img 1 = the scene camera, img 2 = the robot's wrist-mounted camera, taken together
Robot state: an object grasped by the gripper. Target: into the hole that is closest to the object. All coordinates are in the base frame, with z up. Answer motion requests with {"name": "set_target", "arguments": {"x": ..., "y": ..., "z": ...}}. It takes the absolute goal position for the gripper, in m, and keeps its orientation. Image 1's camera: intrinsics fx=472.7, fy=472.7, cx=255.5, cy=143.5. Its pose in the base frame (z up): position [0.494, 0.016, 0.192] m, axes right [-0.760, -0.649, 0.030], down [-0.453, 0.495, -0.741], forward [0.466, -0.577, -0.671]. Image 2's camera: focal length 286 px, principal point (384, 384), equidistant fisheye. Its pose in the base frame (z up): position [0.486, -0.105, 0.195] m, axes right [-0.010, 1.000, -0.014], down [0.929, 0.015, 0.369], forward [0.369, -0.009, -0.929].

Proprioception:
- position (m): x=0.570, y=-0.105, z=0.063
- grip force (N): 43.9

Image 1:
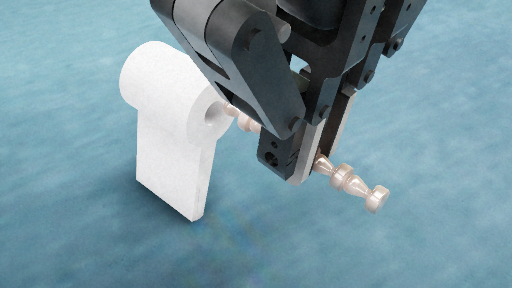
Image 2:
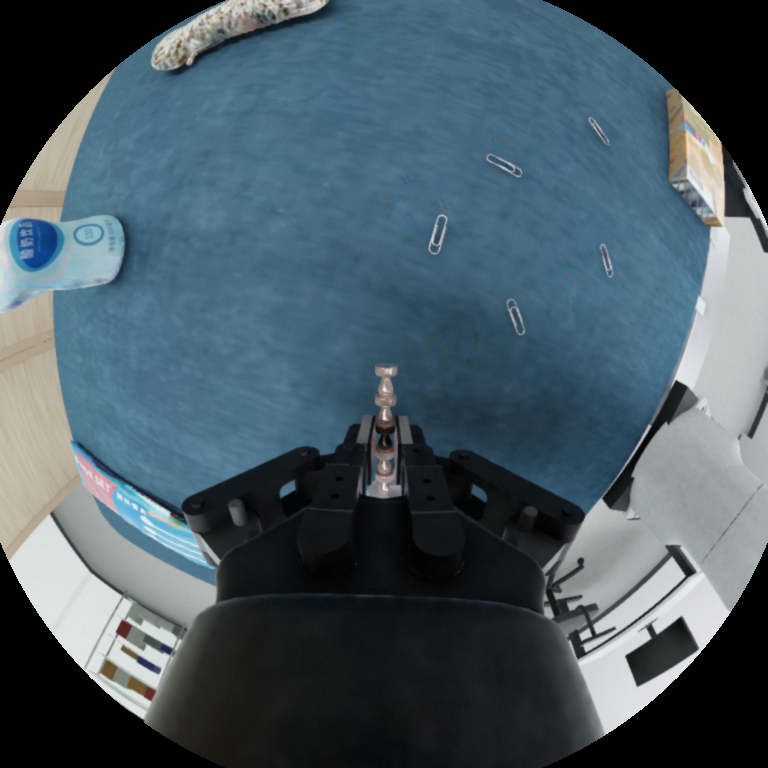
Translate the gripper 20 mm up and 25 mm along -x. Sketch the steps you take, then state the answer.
Now at x=0.570, y=-0.105, z=0.063
Move by x=-0.025, y=0.000, z=0.020
x: 0.570 - 0.025 = 0.545
y: -0.105 + 0.000 = -0.105
z: 0.063 + 0.020 = 0.083
=> {"name": "set_target", "arguments": {"x": 0.545, "y": -0.105, "z": 0.083}}

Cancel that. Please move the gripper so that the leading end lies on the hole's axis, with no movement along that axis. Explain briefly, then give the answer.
Now at x=0.570, y=-0.105, z=0.063
Move by x=0.000, y=0.007, z=-0.002
x: 0.570 + 0.000 = 0.570
y: -0.105 + 0.007 = -0.098
z: 0.063 - 0.002 = 0.061
=> {"name": "set_target", "arguments": {"x": 0.570, "y": -0.098, "z": 0.061}}
